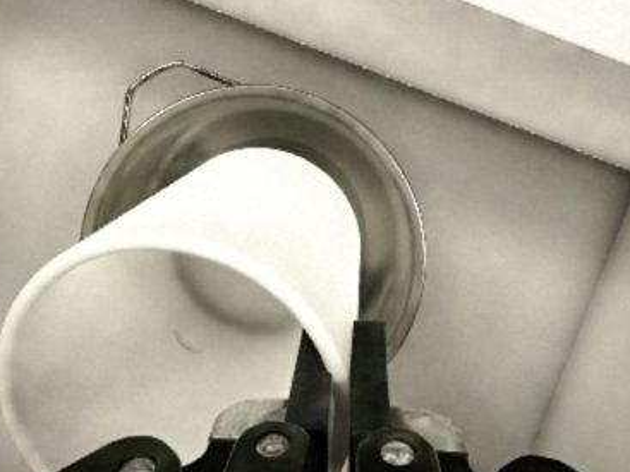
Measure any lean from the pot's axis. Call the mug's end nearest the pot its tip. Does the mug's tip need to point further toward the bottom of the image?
Yes
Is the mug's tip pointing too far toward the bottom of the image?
No
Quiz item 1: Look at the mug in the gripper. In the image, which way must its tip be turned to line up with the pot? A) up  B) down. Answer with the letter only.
B
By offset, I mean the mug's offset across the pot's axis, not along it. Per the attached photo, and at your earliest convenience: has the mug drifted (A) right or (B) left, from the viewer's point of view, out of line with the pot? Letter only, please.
A
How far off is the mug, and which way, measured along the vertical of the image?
7.1 mm toward the top
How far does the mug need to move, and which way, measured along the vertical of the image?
7.1 mm toward the bottom
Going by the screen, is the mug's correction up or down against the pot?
The correction is down on the screen.
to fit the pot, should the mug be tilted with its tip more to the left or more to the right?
left
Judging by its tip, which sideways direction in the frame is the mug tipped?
Right
